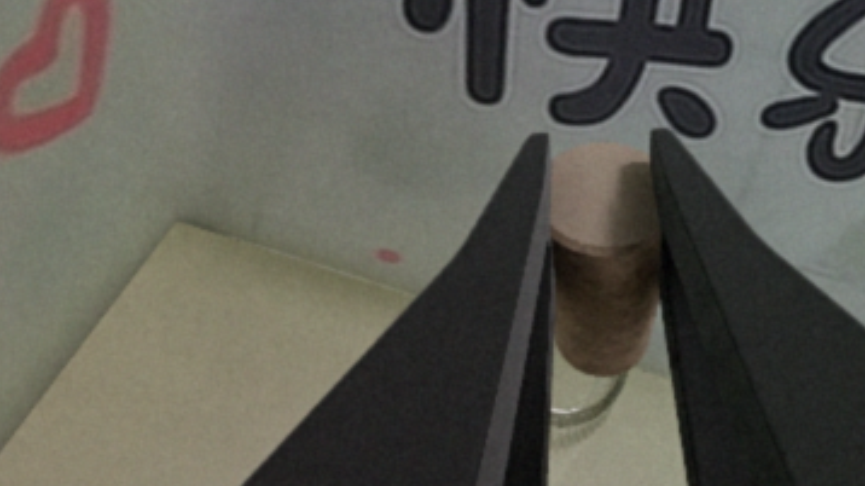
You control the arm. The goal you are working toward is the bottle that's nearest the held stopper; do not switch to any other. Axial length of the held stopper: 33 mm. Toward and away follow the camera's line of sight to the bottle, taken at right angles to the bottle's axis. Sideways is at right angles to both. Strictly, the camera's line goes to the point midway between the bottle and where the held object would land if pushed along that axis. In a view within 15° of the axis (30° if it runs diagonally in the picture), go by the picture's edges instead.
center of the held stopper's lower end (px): [602, 332]
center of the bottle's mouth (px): [557, 333]
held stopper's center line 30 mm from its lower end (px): [605, 206]
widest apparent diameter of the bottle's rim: 134 px
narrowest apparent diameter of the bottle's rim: 117 px
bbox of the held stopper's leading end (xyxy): [553, 290, 650, 380]
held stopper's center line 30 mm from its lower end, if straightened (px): [662, 236]
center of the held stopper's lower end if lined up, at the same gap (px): [561, 326]
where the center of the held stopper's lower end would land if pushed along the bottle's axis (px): [597, 339]
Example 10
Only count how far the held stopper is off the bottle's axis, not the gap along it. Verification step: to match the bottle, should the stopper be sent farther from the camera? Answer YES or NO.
NO
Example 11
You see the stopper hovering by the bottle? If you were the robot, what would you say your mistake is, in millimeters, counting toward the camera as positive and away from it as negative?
-3.7 mm
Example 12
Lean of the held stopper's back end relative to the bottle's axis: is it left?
yes
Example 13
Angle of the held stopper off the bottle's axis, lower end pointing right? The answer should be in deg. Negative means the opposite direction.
18
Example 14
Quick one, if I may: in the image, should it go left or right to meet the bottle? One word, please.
left
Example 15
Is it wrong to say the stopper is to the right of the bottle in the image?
No
